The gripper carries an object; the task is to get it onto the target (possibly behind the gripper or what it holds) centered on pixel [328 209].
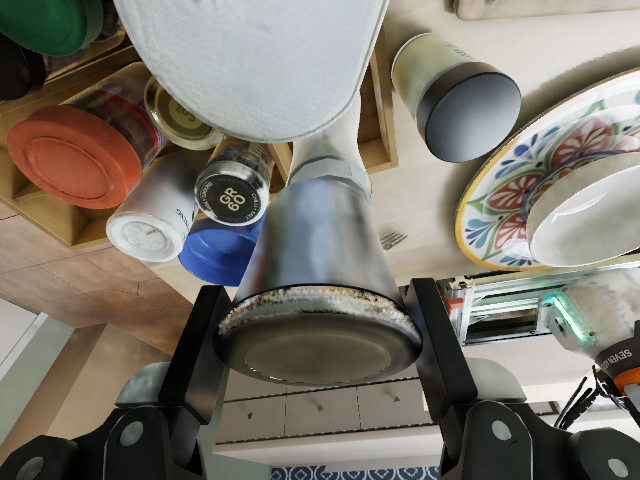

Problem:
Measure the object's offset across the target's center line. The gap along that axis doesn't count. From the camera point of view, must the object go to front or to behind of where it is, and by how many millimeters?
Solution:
To behind, 6 mm

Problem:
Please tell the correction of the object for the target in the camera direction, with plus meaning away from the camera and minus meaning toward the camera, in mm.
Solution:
+6 mm

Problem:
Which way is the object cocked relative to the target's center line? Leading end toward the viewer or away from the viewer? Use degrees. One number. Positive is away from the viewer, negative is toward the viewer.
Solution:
-2

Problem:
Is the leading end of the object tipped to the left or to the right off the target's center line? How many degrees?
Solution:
right, 1 degree
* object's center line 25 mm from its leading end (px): (318, 264)
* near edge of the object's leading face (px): (316, 177)
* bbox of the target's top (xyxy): [287, 172, 371, 238]
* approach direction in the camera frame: [-0.02, -0.72, 0.69]
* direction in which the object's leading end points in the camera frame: [0.00, -0.74, 0.67]
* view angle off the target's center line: 40 degrees

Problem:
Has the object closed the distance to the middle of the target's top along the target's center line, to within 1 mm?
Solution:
no
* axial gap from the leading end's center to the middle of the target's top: 15 mm
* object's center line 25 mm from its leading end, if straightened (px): (319, 263)
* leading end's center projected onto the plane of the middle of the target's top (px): (318, 200)
